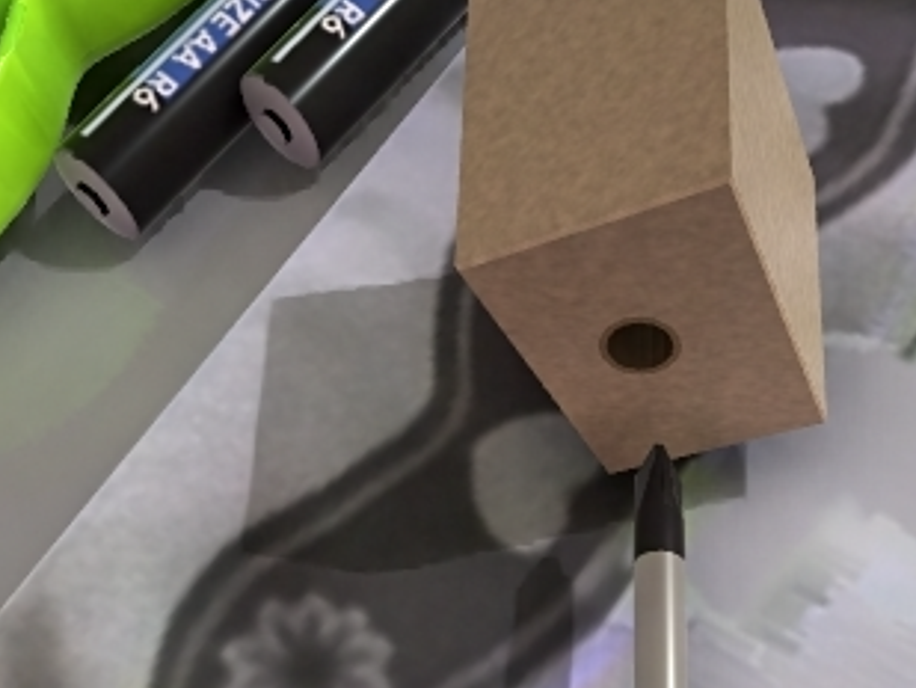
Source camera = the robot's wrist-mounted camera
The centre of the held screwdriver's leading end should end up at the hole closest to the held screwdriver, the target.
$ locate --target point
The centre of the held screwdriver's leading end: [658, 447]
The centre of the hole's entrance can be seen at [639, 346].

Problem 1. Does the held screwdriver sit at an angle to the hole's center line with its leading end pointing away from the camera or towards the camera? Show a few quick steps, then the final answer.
If it were straight, the held screwdriver would be seen about 55° from end-on
It's seen about 52° from end-on
Its rear end leans 55 - 52 = 3° towards the camera, so its leading end points away from the camera
=> away
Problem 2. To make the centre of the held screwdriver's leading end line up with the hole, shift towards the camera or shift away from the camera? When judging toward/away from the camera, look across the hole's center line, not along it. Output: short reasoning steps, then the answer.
Leading end at [658, 447], hole at [639, 346]
Gap along the axis ≈ 7.4 mm
Pushed straight in, it lands at [657, 395]
Its miss has a component of 49.0 px away from the camera
Scale that way ≈ 5.52 px/mm
Offset = 49.0 / 5.52 = 8.9 mm
=> towards
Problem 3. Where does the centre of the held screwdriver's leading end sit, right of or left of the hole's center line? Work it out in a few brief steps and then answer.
Leading end at [658, 447], hole at [639, 346]
Gap along the axis ≈ 7.4 mm
Pushed straight in, it lands at [657, 395]
Its miss has a component of 17.7 px right
Scale that way ≈ 8.15 px/mm
Offset = 17.7 / 8.15 = 2.2 mm
=> right
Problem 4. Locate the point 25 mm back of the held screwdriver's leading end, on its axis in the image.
[660, 624]
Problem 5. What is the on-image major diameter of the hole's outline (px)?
66 px
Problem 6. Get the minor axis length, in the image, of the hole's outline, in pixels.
46 px
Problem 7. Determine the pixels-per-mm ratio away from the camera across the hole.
5.9
